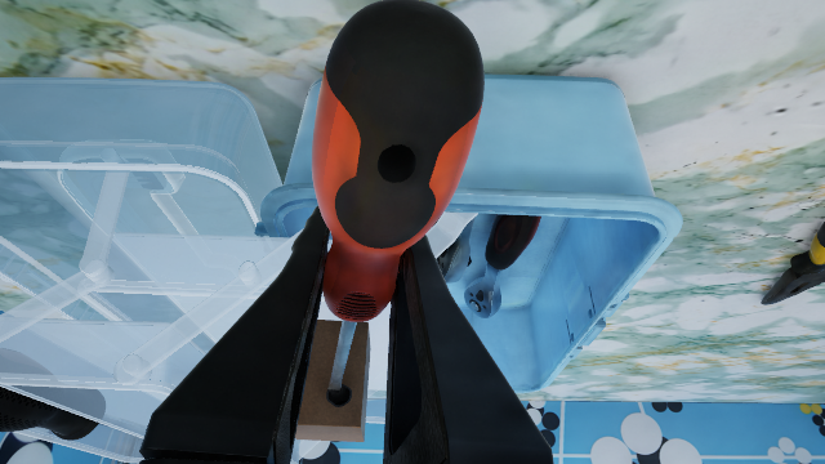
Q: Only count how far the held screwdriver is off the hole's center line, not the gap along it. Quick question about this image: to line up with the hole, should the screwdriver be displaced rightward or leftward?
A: It should be displaced rightward.

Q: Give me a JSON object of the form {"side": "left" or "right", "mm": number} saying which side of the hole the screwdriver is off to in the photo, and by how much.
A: {"side": "left", "mm": 2.6}

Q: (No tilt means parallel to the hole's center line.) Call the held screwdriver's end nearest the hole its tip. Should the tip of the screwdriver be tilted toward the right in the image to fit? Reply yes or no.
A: yes

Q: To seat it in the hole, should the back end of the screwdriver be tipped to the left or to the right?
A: left

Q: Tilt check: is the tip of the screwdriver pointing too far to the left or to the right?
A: left

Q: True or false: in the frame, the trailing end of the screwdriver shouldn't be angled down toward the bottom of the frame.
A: False
